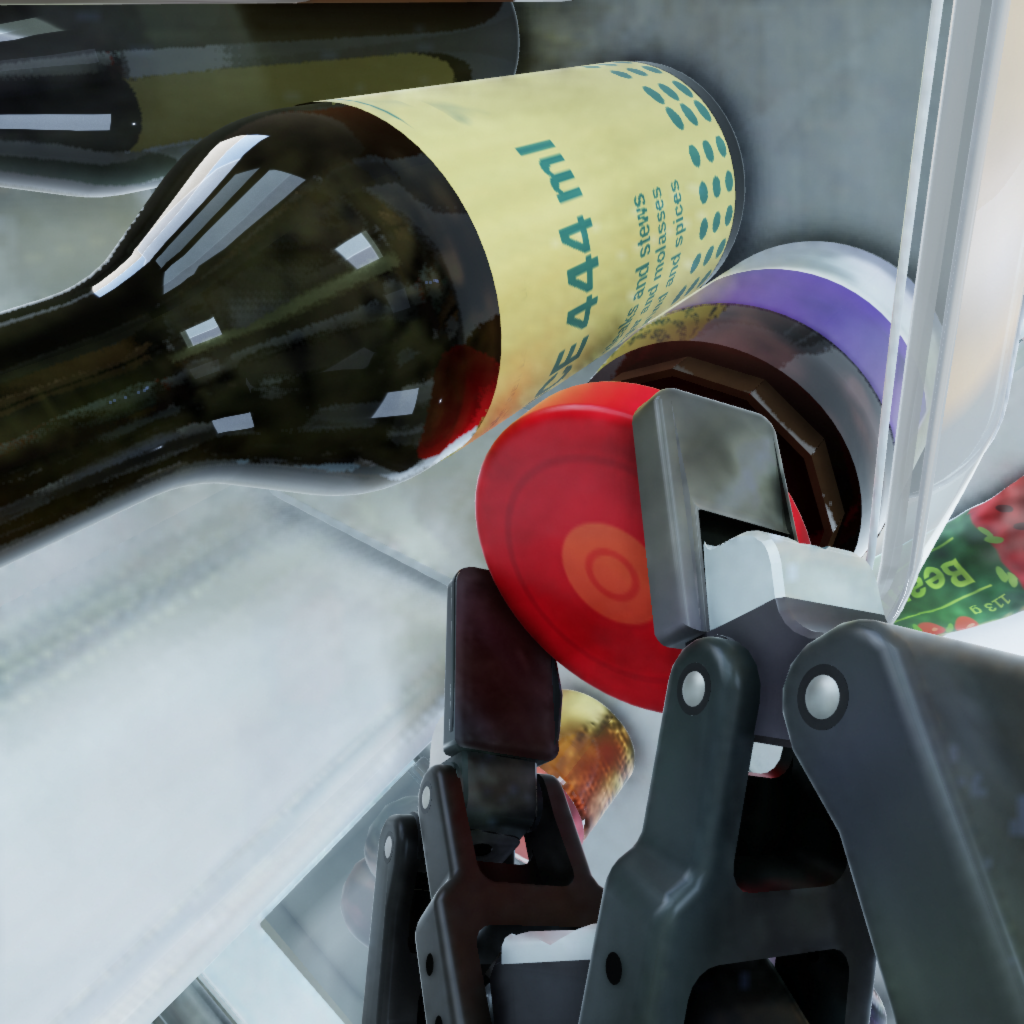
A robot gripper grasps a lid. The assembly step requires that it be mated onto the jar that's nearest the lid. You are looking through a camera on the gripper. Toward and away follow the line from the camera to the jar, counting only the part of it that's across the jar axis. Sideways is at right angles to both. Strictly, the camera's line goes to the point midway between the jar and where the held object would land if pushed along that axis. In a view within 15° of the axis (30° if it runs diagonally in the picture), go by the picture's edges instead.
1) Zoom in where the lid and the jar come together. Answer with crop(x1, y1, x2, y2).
crop(380, 250, 940, 810)
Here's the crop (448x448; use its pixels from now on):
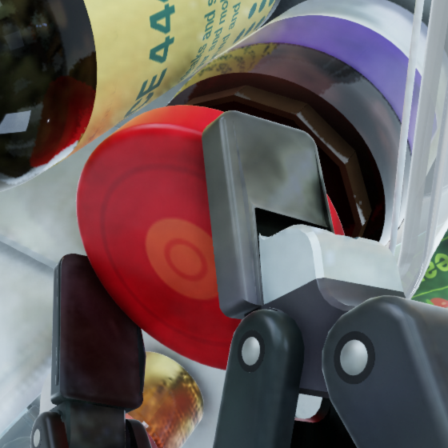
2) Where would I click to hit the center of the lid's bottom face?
(210, 234)
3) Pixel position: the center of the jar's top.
(240, 207)
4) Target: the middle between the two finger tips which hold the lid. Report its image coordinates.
(158, 185)
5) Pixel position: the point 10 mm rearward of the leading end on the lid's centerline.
(187, 257)
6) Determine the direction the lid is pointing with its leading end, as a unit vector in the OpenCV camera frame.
[0.59, -0.48, 0.65]
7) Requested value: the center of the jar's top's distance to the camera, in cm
16.4 cm
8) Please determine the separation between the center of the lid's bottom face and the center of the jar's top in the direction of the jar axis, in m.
0.0154
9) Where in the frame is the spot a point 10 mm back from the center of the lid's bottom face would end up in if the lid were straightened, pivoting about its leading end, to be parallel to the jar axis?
(188, 255)
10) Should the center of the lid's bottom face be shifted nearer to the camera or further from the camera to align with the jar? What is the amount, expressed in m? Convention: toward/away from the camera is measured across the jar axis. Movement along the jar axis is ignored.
0.0001 m further
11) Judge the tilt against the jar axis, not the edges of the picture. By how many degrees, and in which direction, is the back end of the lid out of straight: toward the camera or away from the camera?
4°, away from the camera
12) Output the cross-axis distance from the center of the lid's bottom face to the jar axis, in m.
0.0007
